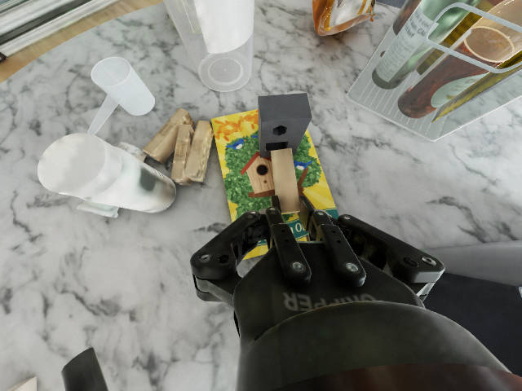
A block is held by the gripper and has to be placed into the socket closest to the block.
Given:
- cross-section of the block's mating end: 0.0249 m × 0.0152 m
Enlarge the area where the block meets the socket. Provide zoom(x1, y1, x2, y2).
zoom(210, 130, 320, 240)
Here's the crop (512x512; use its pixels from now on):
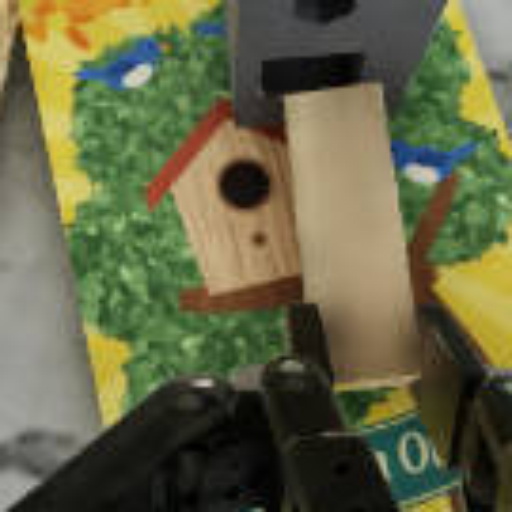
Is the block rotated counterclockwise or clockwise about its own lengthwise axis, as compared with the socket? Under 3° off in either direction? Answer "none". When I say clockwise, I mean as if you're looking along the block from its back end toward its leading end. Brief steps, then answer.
Across its leading end, its midline runs from (284, 109) to (378, 95)
Matched to the socket, that would run from (284, 106) to (378, 98)
So it's rolled about 8° counterclockwise
Answer: Counterclockwise
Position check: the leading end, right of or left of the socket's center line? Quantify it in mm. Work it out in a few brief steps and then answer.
Leading end at (331, 102), socket at (311, 73)
Gap along the axis ≈ 4.3 mm
Pushed straight in, it lands at (329, 87)
Its miss has a component of 15.9 px right
Scale that way ≈ 3.93 px/mm
Offset = 15.9 / 3.93 = 4.0 mm
Answer: Right, 4.0 mm
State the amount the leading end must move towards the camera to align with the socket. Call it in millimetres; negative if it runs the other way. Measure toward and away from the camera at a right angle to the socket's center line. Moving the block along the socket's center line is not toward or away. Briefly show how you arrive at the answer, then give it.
Leading end at (331, 102), socket at (311, 73)
Gap along the axis ≈ 4.3 mm
Pushed straight in, it lands at (329, 87)
Its miss has a component of 16.9 px farther from the camera
Scale that way ≈ 2.0 px/mm
Offset = 16.9 / 2.0 = 8.4 mm
Answer: +8.4
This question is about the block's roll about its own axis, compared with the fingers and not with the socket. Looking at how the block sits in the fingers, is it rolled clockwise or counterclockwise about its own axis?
Counterclockwise
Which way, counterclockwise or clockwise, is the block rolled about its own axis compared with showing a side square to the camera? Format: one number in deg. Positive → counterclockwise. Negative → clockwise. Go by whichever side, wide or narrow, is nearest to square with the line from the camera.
-4
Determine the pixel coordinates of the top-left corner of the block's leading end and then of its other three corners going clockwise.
(282, 94), (380, 79), (377, 110), (286, 123)
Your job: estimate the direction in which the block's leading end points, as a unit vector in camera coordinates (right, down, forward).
[-0.09, -0.96, 0.26]
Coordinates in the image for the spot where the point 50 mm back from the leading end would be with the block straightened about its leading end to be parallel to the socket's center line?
(358, 286)
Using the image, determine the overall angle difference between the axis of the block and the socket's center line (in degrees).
1°
